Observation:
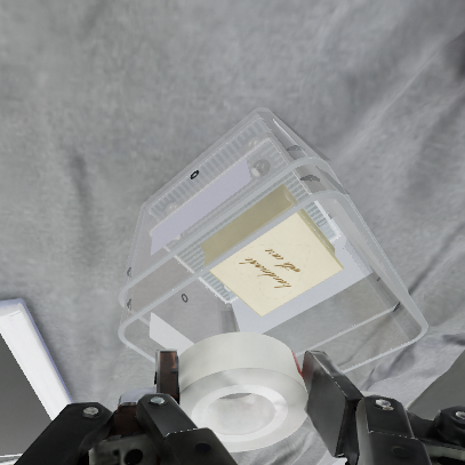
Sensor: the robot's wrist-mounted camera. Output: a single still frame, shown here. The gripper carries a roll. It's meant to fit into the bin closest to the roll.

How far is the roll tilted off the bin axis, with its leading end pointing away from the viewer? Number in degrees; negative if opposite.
6

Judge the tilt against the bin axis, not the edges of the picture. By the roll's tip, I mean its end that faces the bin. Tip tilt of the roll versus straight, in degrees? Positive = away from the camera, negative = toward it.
+6°

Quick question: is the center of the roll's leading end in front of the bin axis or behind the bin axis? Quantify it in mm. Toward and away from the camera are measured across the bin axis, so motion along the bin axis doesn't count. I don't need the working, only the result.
2.7 mm behind

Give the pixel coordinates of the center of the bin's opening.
(273, 333)

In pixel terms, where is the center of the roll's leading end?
(232, 378)

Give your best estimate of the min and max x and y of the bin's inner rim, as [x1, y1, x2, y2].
[115, 188, 427, 415]

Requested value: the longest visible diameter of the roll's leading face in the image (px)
131

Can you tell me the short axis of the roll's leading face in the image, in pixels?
84

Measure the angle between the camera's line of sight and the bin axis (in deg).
51

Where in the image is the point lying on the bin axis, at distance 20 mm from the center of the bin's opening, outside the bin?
(284, 371)

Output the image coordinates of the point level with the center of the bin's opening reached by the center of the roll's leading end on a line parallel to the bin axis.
(226, 348)

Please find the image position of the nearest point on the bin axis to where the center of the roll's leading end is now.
(282, 363)
